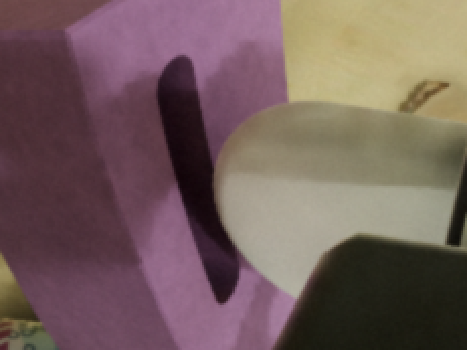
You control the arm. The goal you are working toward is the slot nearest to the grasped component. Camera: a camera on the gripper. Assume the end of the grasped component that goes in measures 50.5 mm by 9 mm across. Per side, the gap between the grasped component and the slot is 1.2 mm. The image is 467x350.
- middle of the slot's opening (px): [201, 194]
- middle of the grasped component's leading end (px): [221, 201]
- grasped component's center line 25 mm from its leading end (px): [340, 228]
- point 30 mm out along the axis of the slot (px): [353, 219]
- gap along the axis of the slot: 0.002 m
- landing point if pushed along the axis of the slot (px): [214, 200]
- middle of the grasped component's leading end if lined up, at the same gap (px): [208, 196]
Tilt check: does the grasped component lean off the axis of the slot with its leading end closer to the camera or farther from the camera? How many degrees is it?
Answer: farther, 2°
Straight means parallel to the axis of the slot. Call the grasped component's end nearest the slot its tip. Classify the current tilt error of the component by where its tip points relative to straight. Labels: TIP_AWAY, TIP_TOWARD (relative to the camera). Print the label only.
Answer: TIP_AWAY
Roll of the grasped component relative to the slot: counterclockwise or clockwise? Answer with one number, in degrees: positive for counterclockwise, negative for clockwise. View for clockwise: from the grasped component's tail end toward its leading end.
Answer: +6
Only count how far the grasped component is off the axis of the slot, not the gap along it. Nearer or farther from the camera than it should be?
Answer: farther
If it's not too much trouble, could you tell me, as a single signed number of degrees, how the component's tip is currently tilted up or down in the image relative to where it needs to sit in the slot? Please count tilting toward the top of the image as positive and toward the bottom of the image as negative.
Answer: +3°
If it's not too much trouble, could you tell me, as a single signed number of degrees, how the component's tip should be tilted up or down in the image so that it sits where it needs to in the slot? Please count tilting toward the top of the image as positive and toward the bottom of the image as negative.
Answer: -3°
